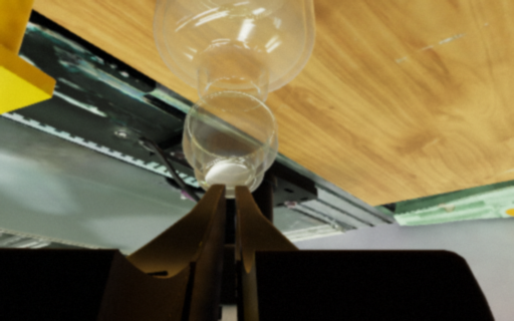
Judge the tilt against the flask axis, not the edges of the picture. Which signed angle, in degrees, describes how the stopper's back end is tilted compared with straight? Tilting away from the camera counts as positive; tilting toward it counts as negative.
-22°
